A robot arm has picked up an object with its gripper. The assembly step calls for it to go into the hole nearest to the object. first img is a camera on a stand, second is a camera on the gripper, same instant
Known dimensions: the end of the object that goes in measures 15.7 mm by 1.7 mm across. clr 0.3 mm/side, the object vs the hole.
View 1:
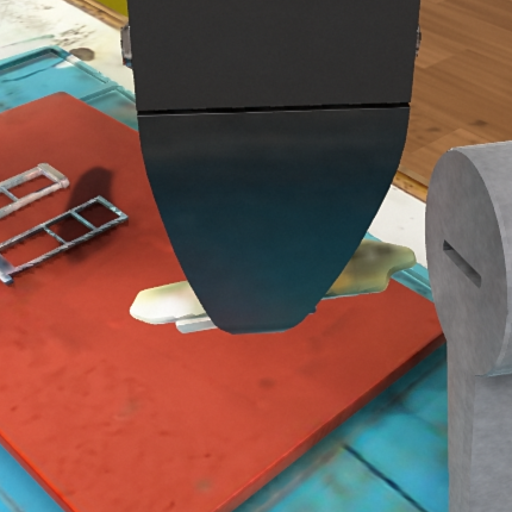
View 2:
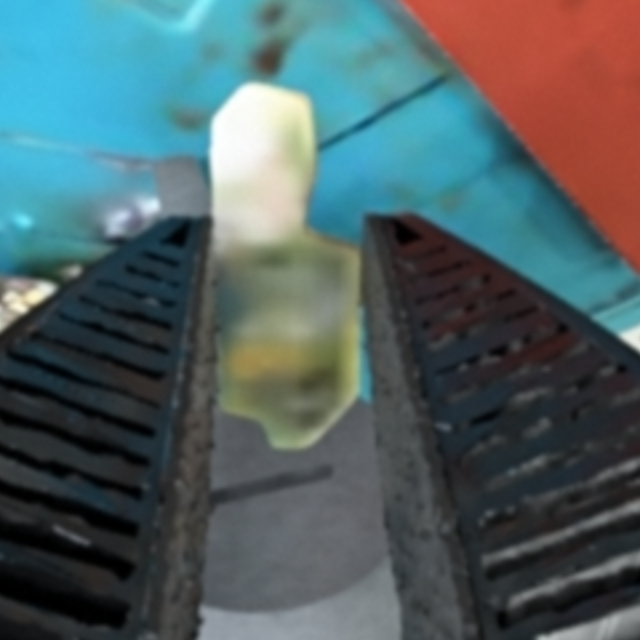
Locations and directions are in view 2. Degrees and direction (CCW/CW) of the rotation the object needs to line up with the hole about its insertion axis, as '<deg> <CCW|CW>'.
8 CCW
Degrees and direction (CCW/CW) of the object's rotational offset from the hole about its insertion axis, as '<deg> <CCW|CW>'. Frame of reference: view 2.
8 CW
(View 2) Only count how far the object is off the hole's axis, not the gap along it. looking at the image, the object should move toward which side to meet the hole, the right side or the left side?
the left side
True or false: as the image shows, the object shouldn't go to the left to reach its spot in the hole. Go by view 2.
False
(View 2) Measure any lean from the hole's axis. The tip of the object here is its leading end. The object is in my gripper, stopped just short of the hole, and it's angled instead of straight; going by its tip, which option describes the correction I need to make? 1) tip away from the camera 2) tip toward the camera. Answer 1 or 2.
1
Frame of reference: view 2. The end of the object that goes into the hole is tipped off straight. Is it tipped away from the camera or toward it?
toward
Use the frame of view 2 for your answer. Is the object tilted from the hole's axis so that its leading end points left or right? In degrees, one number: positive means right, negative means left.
1
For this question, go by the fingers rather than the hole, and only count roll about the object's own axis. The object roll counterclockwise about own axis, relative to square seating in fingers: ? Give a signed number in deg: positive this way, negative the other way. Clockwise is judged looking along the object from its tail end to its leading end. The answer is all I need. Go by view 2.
3
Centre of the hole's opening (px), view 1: [461, 263]
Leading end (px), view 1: [415, 254]
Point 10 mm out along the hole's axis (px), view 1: [398, 271]
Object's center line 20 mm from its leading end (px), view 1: [292, 282]
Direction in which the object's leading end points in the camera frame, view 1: [0.97, -0.22, 0.08]
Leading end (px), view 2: [298, 446]
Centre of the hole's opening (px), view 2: [265, 485]
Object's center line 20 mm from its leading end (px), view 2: [275, 304]
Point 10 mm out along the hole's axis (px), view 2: [255, 427]
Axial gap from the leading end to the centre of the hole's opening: 6 mm
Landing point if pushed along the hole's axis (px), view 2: [302, 481]
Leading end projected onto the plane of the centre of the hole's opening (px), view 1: [451, 249]
